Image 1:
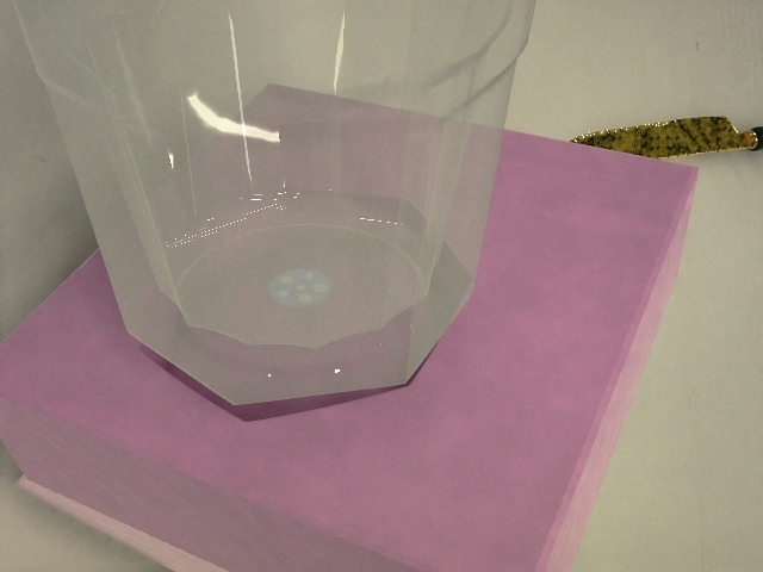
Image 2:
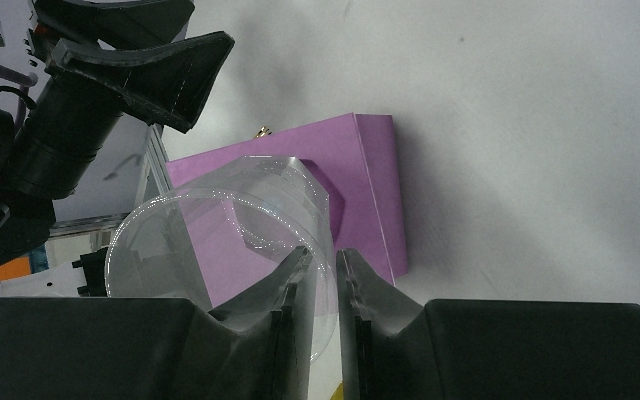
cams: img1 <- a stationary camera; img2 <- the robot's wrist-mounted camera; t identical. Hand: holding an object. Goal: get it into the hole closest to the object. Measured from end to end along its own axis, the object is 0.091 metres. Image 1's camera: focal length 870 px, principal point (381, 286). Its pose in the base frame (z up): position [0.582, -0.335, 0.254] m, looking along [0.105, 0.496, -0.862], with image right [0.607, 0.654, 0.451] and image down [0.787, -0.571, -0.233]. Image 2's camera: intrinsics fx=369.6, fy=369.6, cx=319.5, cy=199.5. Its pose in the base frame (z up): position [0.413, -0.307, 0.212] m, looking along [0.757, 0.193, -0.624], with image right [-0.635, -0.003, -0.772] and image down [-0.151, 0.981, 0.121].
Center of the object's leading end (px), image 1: (301, 293)
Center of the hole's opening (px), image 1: (303, 287)
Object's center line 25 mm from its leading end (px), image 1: (294, 180)
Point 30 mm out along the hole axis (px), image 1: (278, 172)
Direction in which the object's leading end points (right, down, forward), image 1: [-0.01, 0.81, 0.58]
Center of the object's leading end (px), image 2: (273, 205)
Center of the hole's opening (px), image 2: (288, 213)
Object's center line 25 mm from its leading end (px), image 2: (262, 223)
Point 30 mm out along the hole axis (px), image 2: (276, 226)
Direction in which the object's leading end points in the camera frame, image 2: [0.10, -0.36, 0.93]
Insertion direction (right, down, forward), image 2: [0.12, -0.20, 0.97]
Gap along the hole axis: 0.8 cm
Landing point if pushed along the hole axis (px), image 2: (276, 202)
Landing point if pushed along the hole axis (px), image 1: (306, 320)
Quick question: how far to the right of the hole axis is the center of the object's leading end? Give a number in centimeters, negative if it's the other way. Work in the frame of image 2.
-0.7
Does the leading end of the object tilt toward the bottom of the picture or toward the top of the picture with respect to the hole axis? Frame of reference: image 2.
Up
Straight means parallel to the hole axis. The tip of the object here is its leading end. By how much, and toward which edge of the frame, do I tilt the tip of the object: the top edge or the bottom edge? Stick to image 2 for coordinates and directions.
9.8° toward the bottom edge
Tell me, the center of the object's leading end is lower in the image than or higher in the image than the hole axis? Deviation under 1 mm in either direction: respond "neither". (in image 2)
Higher
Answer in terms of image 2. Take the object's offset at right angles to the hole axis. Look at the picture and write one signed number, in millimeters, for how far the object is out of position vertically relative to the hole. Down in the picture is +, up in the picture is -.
-6 mm
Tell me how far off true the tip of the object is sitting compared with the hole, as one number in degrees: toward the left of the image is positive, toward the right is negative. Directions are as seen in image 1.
6.9°
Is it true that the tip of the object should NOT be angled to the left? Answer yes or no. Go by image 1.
yes
